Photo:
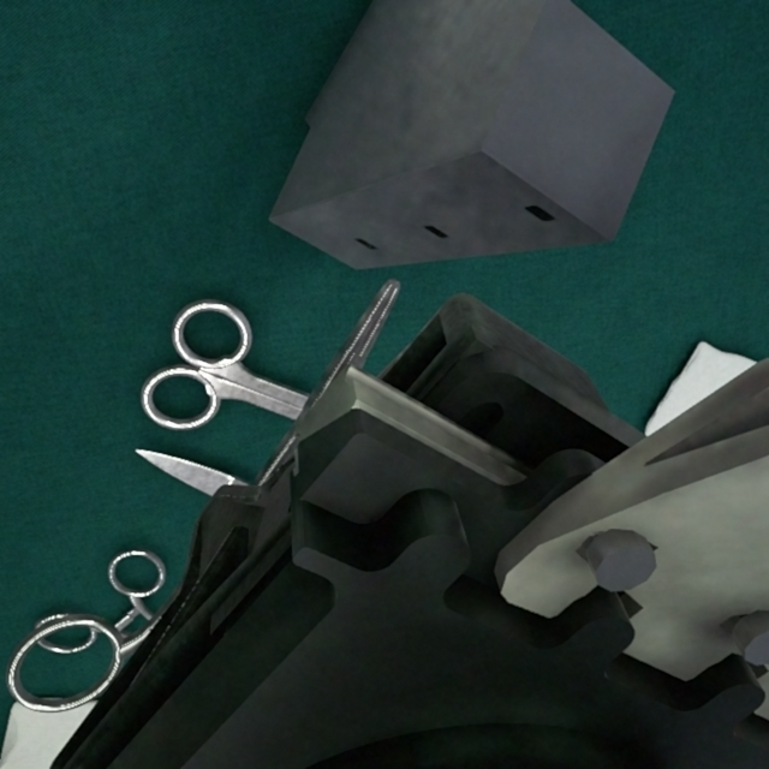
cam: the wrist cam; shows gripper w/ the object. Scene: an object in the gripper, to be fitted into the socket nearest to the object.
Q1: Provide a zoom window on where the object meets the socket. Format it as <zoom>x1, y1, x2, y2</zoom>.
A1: <zoom>270, 190, 510, 430</zoom>
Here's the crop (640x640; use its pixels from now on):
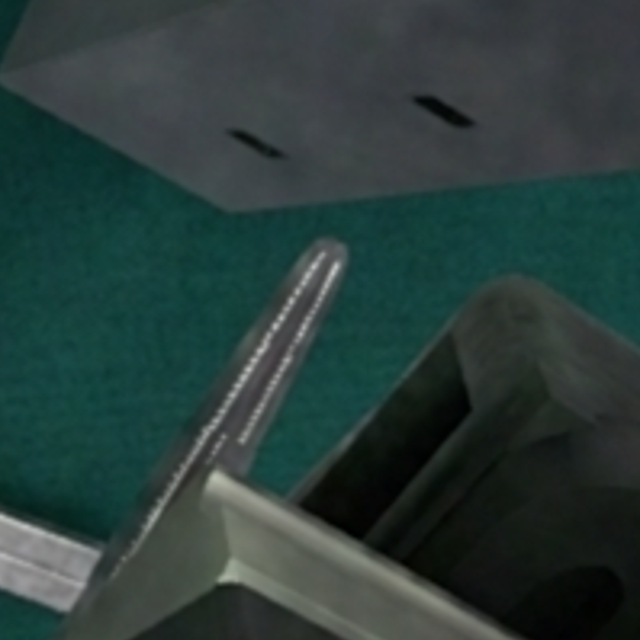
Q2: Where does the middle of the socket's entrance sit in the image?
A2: x=444, y=111
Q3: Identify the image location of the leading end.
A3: x=337, y=241
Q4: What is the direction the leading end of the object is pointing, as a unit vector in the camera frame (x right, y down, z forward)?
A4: [0.51, -0.86, -0.03]
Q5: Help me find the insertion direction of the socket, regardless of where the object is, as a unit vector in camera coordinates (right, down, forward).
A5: [0.40, -0.91, 0.10]
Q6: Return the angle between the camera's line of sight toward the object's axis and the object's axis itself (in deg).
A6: 84.8°
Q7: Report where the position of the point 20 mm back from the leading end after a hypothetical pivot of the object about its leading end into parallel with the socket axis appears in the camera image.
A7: x=246, y=445
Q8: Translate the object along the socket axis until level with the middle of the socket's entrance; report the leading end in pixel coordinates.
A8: x=401, y=96
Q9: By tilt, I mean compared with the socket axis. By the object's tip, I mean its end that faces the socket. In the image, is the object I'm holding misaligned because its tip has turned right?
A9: Yes
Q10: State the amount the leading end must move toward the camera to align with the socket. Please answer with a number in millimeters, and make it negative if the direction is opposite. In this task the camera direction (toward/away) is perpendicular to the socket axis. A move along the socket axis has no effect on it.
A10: 1.1
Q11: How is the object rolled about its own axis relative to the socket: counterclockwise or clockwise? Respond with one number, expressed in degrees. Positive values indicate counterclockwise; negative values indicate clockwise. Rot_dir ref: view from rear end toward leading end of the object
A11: 0.1
